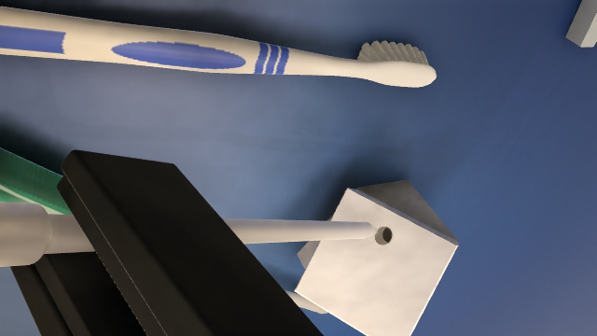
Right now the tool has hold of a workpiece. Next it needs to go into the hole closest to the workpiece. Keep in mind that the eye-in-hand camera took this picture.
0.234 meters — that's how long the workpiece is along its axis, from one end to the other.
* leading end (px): [374, 230]
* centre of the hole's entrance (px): [383, 235]
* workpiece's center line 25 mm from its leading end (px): [347, 230]
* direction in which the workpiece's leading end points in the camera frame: [0.50, 0.10, 0.86]
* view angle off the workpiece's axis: 22°
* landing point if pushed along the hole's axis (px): [377, 229]
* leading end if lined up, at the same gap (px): [380, 236]
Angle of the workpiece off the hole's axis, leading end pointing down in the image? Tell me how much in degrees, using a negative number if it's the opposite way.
1
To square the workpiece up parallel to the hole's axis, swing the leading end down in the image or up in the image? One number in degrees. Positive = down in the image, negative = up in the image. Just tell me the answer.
-1
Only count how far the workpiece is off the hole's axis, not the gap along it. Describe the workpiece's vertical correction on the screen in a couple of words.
Move it down
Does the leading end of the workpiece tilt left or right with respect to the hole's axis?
right
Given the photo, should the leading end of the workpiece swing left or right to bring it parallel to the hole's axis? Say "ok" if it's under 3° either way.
left
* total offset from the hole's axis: 3.1 mm
